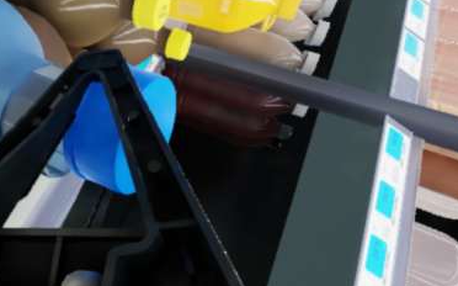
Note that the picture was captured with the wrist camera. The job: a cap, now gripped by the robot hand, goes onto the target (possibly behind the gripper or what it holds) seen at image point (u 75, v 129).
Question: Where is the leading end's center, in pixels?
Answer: (104, 120)
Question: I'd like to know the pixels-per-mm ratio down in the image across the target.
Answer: 2.9
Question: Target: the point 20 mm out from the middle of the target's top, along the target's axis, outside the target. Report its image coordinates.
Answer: (126, 152)
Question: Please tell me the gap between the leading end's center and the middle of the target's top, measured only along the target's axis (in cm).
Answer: 0.56 cm
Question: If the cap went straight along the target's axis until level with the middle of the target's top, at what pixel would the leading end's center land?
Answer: (91, 114)
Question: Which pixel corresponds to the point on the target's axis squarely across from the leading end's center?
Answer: (89, 135)
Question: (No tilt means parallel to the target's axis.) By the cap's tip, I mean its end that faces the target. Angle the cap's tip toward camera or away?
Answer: toward
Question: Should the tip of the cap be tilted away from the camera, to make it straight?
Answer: No
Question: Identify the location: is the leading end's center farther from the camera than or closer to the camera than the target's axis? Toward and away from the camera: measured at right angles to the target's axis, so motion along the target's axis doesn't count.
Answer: farther
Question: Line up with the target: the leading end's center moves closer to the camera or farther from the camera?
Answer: closer
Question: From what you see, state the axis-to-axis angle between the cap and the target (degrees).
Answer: 7 degrees
